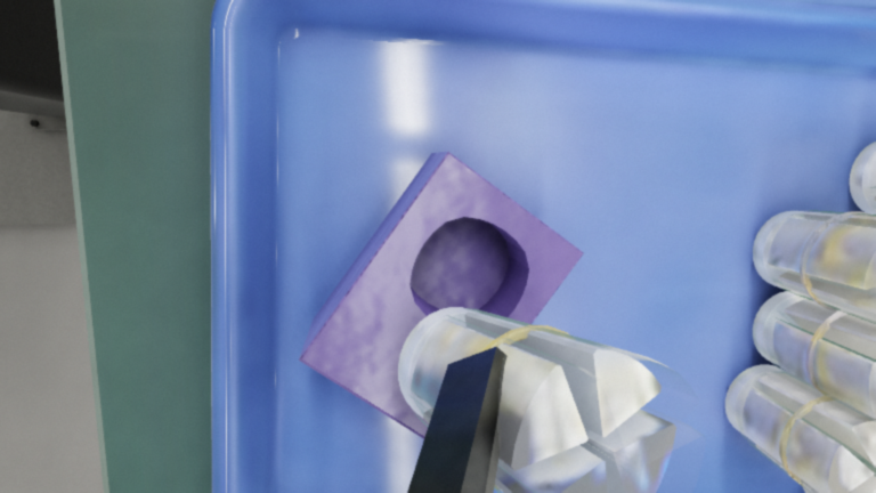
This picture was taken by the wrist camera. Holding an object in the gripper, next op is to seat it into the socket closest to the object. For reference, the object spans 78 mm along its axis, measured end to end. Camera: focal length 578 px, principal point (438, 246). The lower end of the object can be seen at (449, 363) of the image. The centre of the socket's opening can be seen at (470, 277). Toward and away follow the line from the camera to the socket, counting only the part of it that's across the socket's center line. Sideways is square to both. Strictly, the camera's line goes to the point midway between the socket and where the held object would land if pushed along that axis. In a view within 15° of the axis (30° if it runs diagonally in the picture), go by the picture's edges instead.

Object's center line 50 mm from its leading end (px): (546, 417)
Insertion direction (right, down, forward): [-0.12, -0.15, 0.98]
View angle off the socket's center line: 15°
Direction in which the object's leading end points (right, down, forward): [-0.45, -0.08, 0.89]
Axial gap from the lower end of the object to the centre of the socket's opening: 22 mm
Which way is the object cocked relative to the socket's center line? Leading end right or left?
Left
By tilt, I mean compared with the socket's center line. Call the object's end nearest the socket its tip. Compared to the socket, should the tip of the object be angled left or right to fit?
Right.
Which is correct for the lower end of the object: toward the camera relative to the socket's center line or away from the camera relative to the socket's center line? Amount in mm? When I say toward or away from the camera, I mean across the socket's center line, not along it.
Away, 15 mm
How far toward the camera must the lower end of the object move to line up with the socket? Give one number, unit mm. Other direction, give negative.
+15
